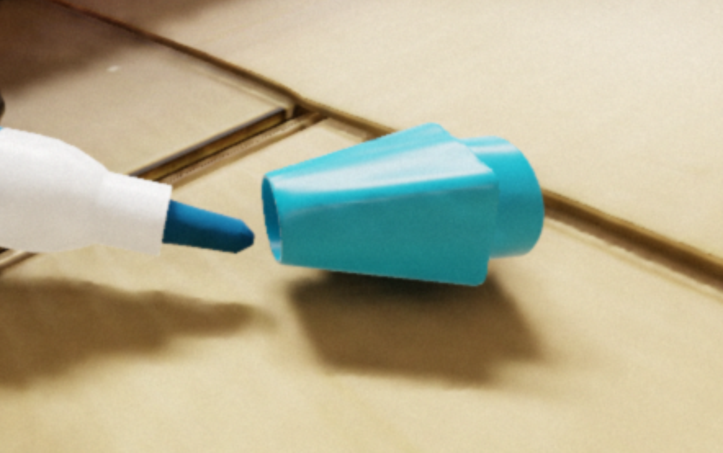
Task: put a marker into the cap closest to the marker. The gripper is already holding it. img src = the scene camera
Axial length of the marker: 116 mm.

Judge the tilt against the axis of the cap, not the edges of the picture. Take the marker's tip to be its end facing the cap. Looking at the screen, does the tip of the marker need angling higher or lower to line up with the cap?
Higher

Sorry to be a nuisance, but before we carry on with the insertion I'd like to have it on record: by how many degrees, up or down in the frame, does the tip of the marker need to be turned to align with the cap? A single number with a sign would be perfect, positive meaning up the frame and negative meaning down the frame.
+18°

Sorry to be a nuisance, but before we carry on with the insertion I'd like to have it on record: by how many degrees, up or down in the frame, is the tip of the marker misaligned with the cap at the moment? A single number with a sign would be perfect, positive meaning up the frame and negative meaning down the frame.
-18°

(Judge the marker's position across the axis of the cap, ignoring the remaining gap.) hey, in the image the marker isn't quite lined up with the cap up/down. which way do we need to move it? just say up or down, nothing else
up
